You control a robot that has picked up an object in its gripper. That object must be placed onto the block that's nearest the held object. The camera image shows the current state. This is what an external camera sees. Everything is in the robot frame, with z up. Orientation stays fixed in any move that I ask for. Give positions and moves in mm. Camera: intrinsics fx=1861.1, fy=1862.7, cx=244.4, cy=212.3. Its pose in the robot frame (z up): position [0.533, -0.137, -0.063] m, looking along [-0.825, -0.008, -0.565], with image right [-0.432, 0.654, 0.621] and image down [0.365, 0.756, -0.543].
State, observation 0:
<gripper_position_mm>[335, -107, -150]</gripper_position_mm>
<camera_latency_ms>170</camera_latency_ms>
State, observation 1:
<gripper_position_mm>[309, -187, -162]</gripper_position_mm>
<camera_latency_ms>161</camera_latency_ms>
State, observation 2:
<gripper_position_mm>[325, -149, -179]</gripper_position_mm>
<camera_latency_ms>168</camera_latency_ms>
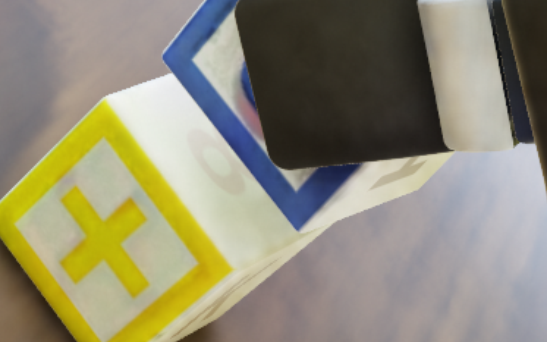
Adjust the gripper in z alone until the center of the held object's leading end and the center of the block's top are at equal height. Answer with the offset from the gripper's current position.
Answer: [0, 0, -10]

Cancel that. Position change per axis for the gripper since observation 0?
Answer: [-10, -42, -29]
